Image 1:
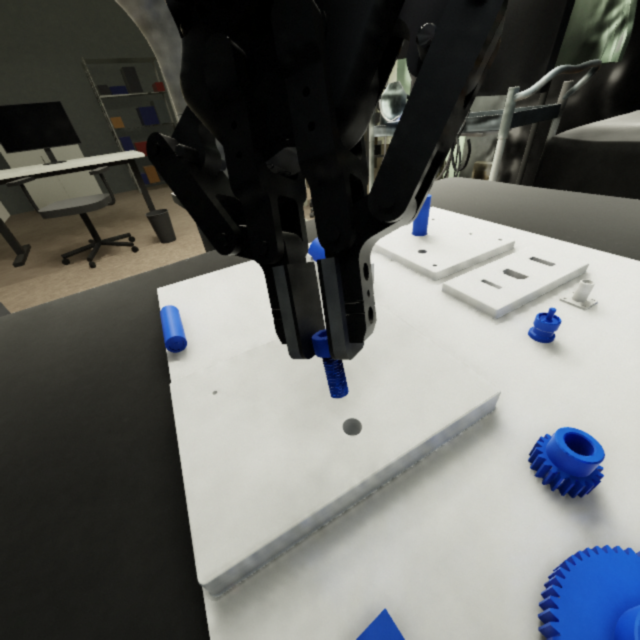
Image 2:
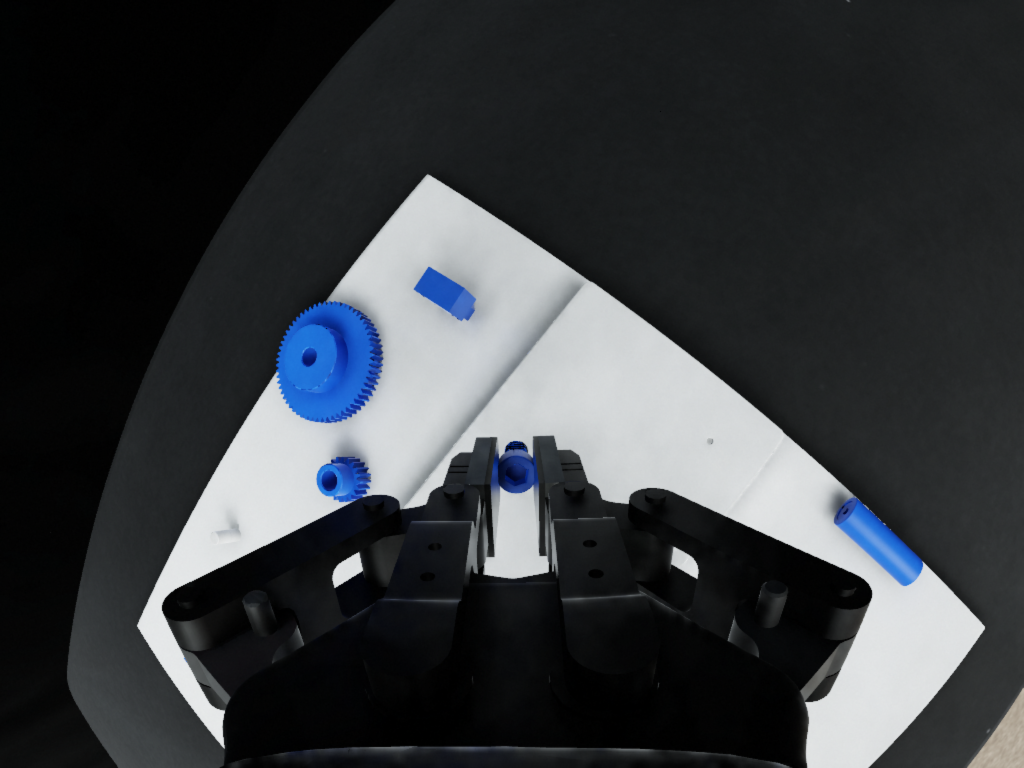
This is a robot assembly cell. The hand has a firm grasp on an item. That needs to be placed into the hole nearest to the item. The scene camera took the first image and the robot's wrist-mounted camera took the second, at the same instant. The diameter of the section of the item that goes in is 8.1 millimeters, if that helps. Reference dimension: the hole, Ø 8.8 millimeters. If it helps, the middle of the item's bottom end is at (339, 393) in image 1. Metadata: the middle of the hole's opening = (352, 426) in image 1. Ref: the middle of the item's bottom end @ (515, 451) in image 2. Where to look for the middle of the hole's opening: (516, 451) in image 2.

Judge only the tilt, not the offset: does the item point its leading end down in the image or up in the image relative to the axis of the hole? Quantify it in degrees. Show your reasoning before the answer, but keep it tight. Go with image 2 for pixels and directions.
Leading end at (515, 451)
20 mm back along its center line: (516, 467)
If it were straight, that would be at (501, 451)
The difference has a component of 16.4 px down in the image
At about 3.05 px/mm, that's 16.4 / 3.05 = 5.4 mm
Its rear end leans asin(5.4 / 20) = 16° that way, so its leading end points up in the image
Answer: up, 16 degrees

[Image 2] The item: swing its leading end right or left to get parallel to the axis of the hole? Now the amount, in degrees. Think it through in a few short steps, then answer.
Leading end at (515, 451)
20 mm back along its center line: (516, 467)
If it were straight, that would be at (501, 451)
The difference has a component of 13.9 px right
At about 2.97 px/mm, that's 13.9 / 2.97 = 4.7 mm
Its rear end leans asin(4.7 / 20) = 14° that way, so its leading end points left
Answer: right, 14 degrees

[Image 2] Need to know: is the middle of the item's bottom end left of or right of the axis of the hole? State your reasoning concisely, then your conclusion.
Leading end at (515, 451), hole at (516, 451)
Gap along the axis ≈ 22.2 mm
Pushed straight in, it lands at (528, 451)
Its miss has a component of 11.5 px right
Scale that way ≈ 2.38 px/mm
Offset = 11.5 / 2.38 = 4.8 mm
Answer: right
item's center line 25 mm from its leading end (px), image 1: (327, 340)
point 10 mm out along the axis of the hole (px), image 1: (351, 413)
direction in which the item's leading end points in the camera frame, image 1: [0.21, 0.94, 0.28]
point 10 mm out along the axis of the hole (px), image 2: (511, 451)
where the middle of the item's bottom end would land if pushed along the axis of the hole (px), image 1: (342, 424)

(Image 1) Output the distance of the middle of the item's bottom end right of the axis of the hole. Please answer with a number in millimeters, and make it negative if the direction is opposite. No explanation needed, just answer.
-4.6

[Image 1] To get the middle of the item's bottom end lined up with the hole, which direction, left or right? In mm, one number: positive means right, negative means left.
+4.6

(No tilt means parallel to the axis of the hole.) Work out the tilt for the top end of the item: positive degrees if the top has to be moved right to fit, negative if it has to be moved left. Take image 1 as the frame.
+7°

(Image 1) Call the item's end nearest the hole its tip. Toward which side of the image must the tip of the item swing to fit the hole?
Left
